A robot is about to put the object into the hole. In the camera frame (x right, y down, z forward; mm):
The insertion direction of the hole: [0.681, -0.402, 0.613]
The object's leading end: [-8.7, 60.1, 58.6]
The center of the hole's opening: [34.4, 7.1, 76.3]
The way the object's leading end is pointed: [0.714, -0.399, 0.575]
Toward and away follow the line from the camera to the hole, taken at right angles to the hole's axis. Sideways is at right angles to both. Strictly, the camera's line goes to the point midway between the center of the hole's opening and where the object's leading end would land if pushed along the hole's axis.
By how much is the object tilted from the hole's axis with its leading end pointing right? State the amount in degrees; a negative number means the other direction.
2
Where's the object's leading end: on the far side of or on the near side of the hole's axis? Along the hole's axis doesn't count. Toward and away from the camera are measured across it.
Far side
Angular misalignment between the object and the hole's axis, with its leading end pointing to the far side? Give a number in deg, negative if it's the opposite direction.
-2
